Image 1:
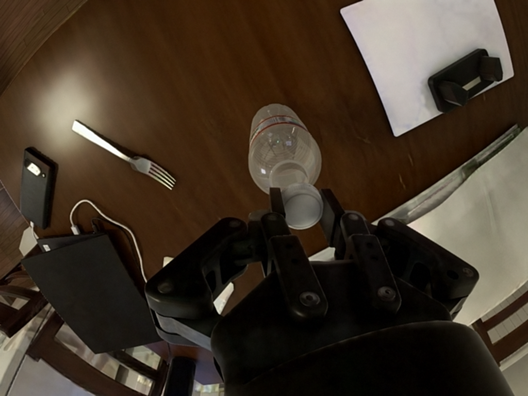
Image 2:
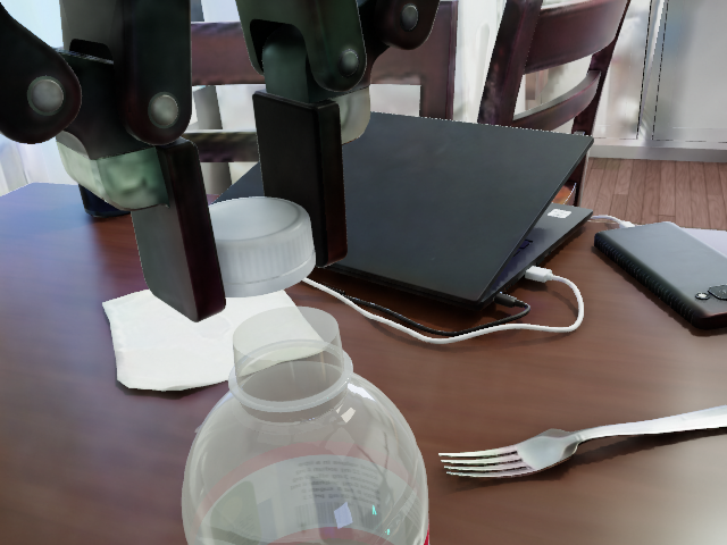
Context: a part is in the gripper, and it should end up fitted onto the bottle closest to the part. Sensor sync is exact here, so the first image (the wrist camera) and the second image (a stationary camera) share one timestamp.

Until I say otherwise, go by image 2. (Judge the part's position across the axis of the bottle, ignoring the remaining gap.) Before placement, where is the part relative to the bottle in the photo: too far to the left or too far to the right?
It's too far to the left.

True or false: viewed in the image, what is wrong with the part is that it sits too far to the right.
False

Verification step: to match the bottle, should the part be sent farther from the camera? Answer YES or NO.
NO
